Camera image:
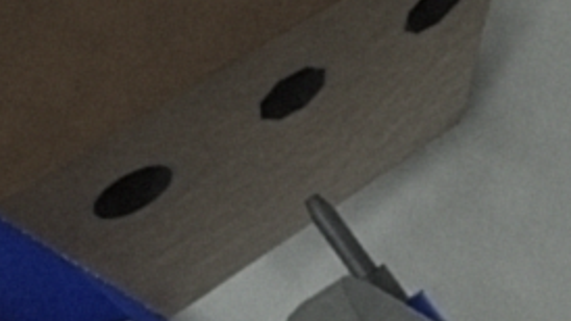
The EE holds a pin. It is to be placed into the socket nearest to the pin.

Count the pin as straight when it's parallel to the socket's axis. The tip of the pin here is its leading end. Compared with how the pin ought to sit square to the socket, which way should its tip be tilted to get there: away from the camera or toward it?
Away from the camera
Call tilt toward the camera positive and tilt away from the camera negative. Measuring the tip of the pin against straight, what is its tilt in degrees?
+10°
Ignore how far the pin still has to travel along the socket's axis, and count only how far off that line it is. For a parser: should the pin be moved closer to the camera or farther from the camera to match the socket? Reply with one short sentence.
It should be moved farther from the camera.
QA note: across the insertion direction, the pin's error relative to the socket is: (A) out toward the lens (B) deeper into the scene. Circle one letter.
A
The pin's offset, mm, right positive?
-8 mm
